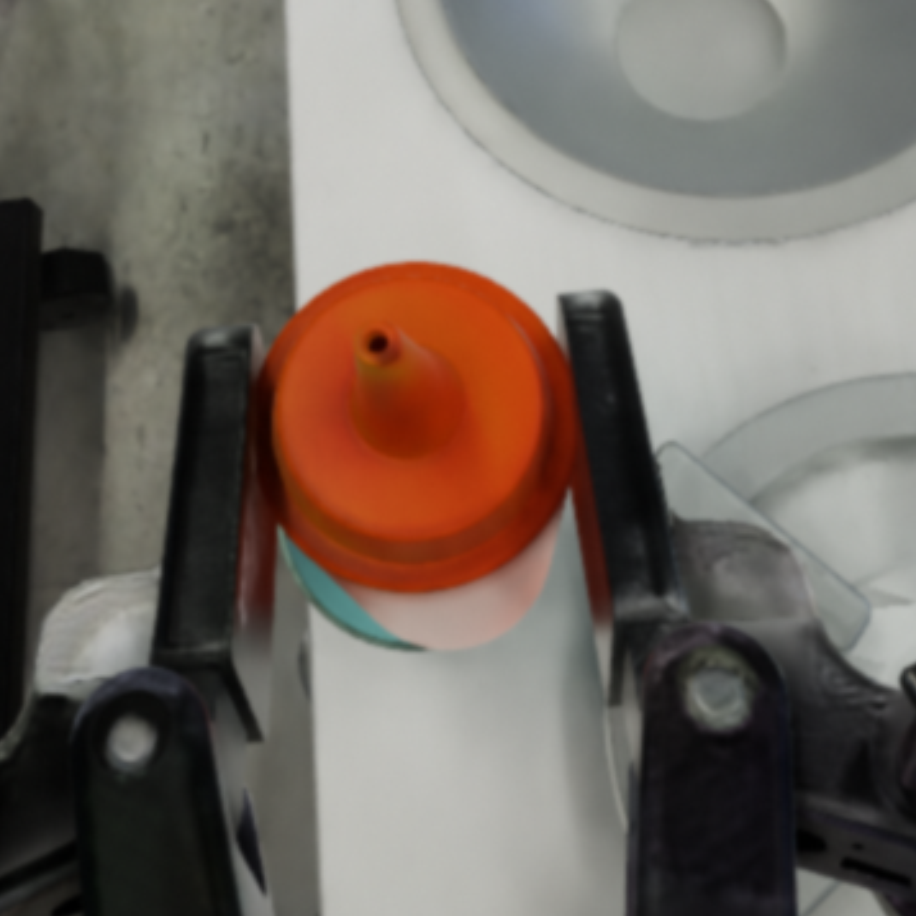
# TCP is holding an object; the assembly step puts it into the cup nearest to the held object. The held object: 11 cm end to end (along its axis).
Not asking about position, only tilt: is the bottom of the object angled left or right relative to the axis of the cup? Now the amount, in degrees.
Left, 4 degrees
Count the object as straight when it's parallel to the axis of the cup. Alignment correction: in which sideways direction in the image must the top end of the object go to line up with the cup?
Left
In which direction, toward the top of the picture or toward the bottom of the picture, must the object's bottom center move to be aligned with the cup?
Up
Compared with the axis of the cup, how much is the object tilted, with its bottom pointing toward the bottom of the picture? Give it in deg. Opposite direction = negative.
1
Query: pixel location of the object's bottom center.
[447, 537]
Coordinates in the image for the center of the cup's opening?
[415, 497]
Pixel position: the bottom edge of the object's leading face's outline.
[447, 650]
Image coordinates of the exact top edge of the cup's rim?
[415, 363]
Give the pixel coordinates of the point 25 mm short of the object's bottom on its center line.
[439, 511]
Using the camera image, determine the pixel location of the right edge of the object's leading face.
[552, 537]
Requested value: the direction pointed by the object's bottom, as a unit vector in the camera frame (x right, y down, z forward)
[0.06, 0.43, 0.90]
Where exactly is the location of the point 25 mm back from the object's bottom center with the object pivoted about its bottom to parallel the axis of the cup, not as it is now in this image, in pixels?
[428, 515]
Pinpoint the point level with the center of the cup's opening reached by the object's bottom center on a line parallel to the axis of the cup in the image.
[448, 539]
